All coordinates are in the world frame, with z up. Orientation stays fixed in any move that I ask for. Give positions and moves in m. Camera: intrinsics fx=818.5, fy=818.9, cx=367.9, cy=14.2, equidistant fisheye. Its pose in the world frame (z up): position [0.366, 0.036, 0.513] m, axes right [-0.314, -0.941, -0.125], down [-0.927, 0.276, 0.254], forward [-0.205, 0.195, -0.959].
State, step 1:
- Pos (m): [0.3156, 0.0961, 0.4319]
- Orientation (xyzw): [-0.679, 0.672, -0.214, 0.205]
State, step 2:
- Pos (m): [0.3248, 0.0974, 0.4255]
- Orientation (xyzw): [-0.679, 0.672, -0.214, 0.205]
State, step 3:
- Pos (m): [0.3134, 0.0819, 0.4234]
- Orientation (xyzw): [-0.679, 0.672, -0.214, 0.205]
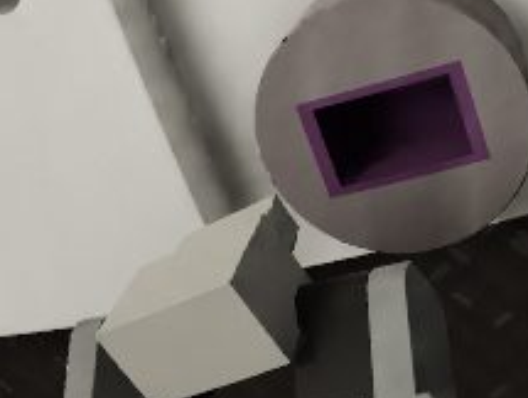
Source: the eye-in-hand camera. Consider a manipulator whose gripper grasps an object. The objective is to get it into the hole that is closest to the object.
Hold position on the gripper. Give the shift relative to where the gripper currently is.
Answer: [0.0000, 0.0000, 0.0000]
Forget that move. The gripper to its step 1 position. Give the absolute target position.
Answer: [0.3156, 0.0961, 0.4319]
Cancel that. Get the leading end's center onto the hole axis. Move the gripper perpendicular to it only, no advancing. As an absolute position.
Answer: [0.3134, 0.0624, 0.4234]
